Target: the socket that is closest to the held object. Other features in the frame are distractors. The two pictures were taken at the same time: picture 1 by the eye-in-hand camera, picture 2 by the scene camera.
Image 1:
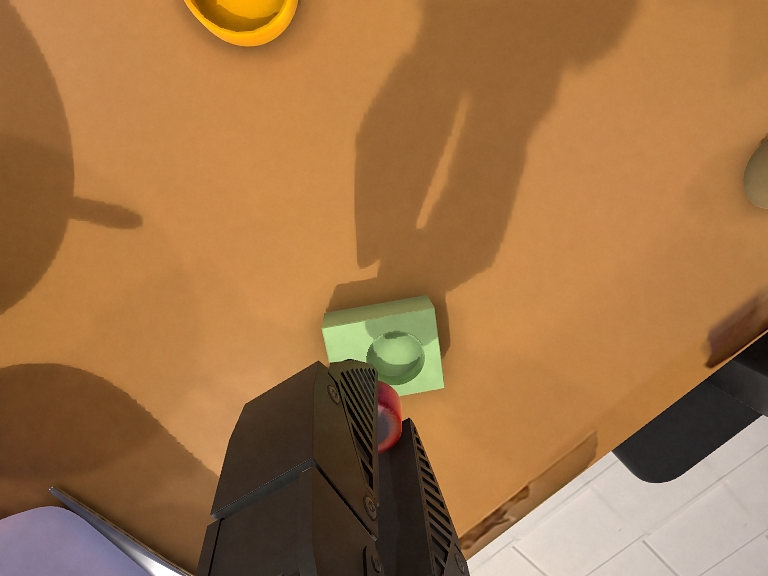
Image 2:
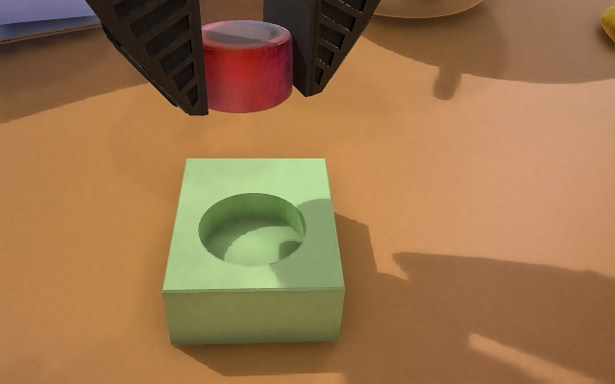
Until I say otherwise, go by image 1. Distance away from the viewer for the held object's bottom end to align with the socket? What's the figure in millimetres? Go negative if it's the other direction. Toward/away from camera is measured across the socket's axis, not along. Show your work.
Image 1: leading end at (371, 404), socket at (395, 358)
Image 2: leading end at (242, 94), socket at (252, 226)
Let g be the gap along the axis, d the offset away from image 1's camera, and s the offset to the right in image 1
s ≈ -13.6 mm
In image 1 it looks 15.4 mm out along the axis: 0.45 g + 0.89 d + 0.07 s = 15.4
In image 2 it looks 32.5 mm out along the axis: 0.74 g + 0.04 d - 0.67 s = 32.5
Solving: g = 31.5 mm, d = 2.5 mm
So: -2.5
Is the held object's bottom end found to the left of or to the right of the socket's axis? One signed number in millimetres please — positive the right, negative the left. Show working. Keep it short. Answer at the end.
Leading end at (371, 404), socket at (395, 358)
Gap along the axis ≈ 31.4 mm
Pushed straight in, it lands at (368, 368)
Its miss has a component of 28.7 px to the left
Scale that way ≈ 2.1 px/mm
Offset = 28.7 / 2.1 = 13.7 mm
So: -13.7
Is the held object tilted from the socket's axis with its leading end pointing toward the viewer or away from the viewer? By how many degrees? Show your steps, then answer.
Leading end at (371, 404)
10 mm back along its center line: (369, 420)
If it were straight, that would be at (372, 419)
The difference has a component of 0.6 px away from the viewer
At about 2.31 px/mm, that's 0.6 / 2.31 = 0.3 mm
Its rear end leans asin(0.3 / 10) = 2° that way, so its leading end points toward the viewer
So: Toward, 2°
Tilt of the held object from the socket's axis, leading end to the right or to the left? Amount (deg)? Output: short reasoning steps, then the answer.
Leading end at (371, 404)
10 mm back along its center line: (369, 420)
If it were straight, that would be at (372, 419)
The difference has a component of 3.0 px to the left
At about 2.66 px/mm, that's 3.0 / 2.66 = 1.1 mm
Its rear end leans asin(1.1 / 10) = 6° that way, so its leading end points to the right
So: Right, 6°
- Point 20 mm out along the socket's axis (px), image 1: (400, 379)
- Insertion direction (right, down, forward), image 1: [-0.08, -0.27, 0.96]
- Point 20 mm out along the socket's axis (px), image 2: (251, 165)
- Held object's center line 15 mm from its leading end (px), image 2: (239, 33)
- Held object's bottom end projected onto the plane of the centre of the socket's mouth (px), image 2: (245, 193)
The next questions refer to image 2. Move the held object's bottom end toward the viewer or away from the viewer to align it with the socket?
Toward
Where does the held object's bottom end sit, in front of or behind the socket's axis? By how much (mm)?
Behind, 13.8 mm
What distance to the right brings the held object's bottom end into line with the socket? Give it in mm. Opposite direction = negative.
+1.6
